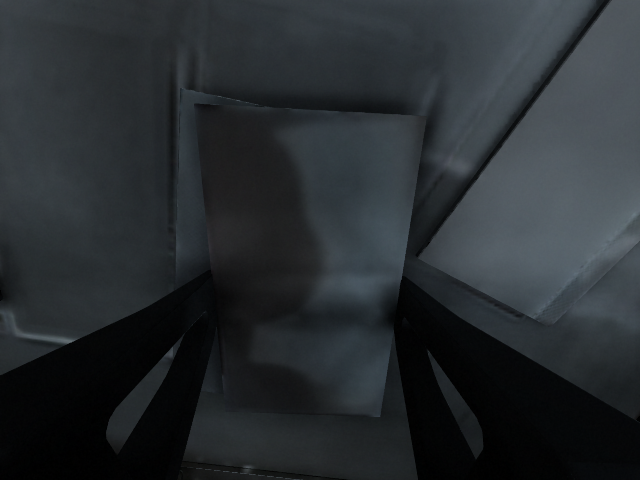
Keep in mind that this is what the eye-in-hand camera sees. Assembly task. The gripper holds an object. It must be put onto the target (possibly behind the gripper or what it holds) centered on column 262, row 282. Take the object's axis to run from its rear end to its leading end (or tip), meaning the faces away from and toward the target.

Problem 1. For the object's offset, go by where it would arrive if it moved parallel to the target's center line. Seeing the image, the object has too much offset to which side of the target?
The right

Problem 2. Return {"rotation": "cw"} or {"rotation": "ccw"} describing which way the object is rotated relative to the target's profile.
{"rotation": "ccw"}
